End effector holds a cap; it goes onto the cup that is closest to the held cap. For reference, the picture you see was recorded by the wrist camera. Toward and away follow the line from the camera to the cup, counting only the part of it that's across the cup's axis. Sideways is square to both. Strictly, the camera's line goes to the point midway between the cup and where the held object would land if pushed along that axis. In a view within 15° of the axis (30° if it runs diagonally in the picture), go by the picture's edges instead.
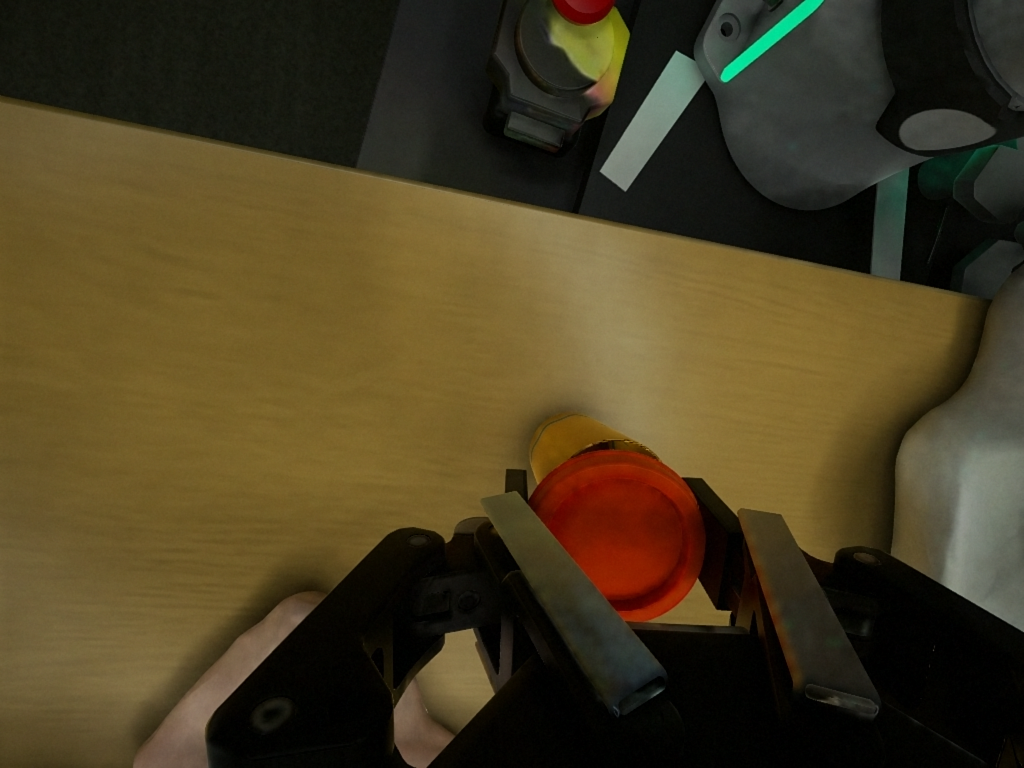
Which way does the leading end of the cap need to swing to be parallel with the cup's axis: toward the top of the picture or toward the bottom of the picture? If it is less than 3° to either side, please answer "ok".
Down

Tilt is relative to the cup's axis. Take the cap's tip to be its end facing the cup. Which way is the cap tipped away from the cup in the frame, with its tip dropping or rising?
rising

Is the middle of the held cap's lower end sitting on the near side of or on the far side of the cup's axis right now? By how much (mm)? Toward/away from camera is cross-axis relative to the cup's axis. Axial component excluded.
Near side, 8 mm

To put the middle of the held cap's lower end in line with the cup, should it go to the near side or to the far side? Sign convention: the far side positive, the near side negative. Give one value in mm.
8

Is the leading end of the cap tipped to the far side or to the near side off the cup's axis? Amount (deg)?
Far side, 6°

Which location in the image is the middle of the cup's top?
[613, 501]

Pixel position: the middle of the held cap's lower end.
[611, 534]

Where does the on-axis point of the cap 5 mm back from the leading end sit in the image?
[614, 543]

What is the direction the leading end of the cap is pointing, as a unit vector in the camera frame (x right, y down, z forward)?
[-0.03, -0.19, 0.98]

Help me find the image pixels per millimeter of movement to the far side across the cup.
2.6

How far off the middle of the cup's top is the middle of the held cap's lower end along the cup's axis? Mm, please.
25 mm

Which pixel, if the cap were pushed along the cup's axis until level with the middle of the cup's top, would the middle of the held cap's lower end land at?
[581, 503]
